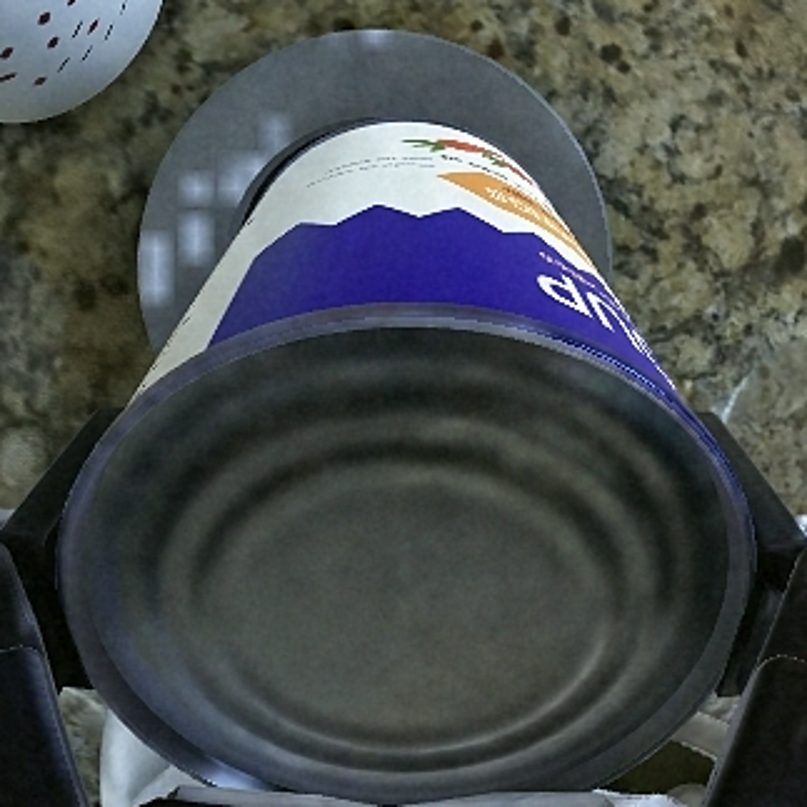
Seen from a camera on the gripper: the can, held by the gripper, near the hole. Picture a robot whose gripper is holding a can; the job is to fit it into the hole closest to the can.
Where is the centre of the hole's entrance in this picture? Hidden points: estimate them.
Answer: x=377, y=272
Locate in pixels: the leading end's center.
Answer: x=404, y=282
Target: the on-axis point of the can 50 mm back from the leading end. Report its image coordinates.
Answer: x=405, y=382
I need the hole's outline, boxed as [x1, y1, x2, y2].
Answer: [224, 117, 529, 420]
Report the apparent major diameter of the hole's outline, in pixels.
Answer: 306 px
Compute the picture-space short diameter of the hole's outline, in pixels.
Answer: 302 px
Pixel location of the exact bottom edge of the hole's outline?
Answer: x=377, y=421
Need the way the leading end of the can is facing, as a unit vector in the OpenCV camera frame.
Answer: [0.04, -0.41, 0.91]
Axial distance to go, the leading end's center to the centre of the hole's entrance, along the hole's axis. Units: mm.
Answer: Hard to tell from nearly end-on: probably 14 to 36 mm. A look from the side would settle it.
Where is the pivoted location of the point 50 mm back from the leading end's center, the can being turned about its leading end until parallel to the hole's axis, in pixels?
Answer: x=425, y=317
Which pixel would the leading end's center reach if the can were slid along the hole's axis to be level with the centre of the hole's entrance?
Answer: x=397, y=270
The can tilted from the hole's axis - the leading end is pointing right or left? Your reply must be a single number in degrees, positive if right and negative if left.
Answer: 4
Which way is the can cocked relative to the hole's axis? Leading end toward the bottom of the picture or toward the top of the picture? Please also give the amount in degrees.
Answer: up, 13 degrees
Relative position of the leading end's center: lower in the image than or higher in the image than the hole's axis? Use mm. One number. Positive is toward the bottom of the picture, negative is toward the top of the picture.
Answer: -0.4
